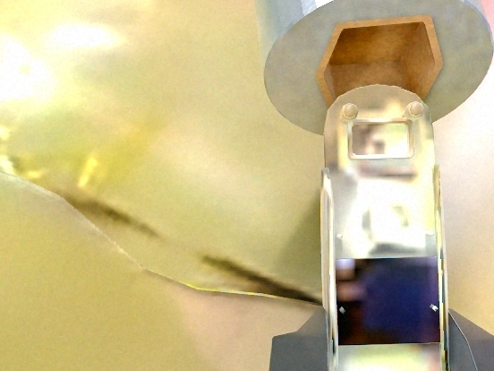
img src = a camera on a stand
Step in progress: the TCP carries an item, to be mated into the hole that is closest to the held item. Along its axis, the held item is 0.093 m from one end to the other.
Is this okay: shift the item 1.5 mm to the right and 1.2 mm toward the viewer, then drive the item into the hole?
Not yet. Tilt the item's back end 10° to the right and 31° toward the viewer, pivoting on its leading end. Then make that move, and slide it straight in.
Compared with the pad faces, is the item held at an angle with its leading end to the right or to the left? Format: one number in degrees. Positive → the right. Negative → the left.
-3
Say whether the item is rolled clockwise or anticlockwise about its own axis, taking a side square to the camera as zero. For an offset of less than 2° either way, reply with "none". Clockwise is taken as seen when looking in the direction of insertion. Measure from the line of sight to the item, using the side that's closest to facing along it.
Clockwise
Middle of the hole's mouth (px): [379, 70]
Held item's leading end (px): [376, 84]
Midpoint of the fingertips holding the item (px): [384, 316]
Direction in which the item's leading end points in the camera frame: [-0.03, -0.99, 0.12]
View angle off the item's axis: 82°
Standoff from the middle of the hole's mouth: 3.5 mm
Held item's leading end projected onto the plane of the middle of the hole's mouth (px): [374, 74]
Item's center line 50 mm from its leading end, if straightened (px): [412, 250]
